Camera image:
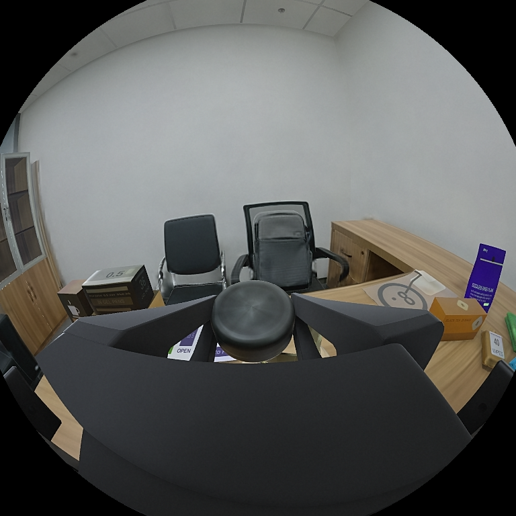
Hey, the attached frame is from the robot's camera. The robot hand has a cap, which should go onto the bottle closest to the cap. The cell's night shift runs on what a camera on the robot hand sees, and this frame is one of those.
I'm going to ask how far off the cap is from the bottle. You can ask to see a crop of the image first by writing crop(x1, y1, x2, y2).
crop(160, 240, 380, 460)
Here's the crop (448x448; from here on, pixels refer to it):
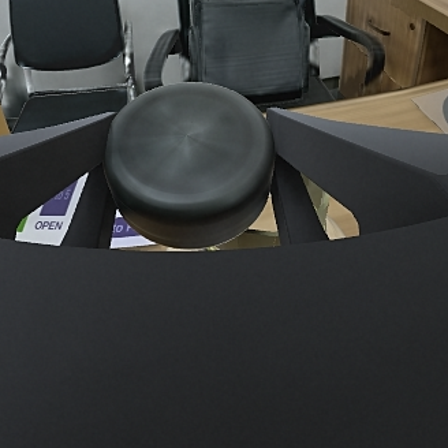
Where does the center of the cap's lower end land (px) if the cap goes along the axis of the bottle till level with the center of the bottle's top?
x=192, y=194
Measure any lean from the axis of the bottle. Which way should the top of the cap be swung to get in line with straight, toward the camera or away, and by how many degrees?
Away from the camera, 13°
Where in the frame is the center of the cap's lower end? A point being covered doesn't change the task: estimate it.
x=190, y=178
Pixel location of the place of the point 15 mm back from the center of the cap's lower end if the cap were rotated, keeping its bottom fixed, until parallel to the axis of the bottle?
x=186, y=134
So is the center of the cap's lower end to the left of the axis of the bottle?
Yes
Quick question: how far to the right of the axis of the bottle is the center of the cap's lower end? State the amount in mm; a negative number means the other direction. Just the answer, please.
-20
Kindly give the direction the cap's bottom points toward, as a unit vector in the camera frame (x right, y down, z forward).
[0.04, 0.81, 0.59]
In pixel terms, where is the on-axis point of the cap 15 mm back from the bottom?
x=187, y=143
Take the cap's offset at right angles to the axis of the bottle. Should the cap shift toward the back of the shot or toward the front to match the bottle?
Toward the back
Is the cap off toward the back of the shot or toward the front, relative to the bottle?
Toward the front
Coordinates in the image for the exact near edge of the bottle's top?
x=273, y=236
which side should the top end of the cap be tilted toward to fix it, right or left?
left
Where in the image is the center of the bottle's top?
x=266, y=185
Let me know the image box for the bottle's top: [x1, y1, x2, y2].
[203, 145, 330, 235]
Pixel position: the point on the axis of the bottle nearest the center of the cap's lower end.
x=267, y=169
